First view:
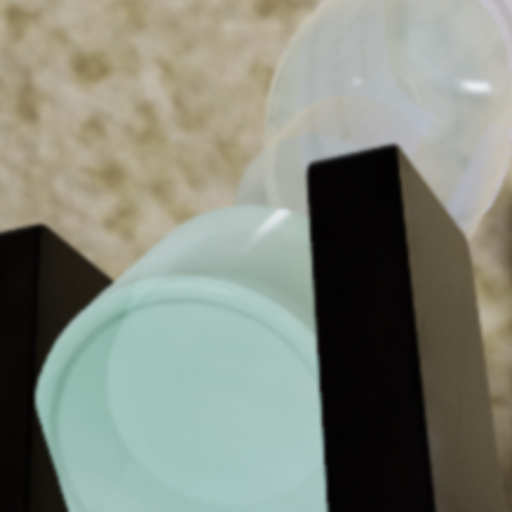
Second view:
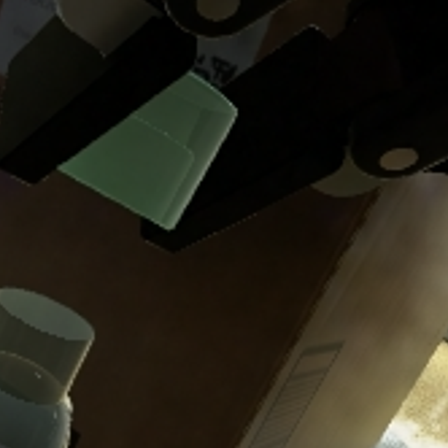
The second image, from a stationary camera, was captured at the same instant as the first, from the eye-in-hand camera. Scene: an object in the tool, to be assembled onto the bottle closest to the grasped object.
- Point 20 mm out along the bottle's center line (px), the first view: (258, 308)
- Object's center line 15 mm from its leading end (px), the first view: (212, 409)
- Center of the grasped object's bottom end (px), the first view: (259, 338)
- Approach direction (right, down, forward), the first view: [0.22, -0.27, 0.94]
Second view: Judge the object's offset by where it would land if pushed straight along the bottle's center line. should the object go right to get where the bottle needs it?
no
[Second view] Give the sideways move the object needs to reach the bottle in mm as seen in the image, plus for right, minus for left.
-1 mm
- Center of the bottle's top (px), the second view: (45, 313)
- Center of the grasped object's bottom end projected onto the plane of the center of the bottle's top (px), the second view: (51, 318)
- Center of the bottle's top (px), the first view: (321, 221)
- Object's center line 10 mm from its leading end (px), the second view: (136, 138)
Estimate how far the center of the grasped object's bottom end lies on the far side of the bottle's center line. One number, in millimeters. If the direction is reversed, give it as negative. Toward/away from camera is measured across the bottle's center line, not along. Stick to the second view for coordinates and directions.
-1
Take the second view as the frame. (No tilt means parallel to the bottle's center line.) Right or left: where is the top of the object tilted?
right
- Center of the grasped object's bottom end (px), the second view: (106, 195)
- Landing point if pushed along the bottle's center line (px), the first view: (331, 234)
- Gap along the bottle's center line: 23 mm
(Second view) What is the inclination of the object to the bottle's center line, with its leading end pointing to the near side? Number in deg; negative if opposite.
7.9
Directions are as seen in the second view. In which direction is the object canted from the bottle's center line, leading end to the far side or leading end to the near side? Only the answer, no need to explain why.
Near side
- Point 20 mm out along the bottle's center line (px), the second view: (92, 208)
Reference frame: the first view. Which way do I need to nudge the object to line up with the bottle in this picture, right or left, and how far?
Left, 1 mm
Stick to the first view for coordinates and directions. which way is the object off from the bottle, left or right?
right
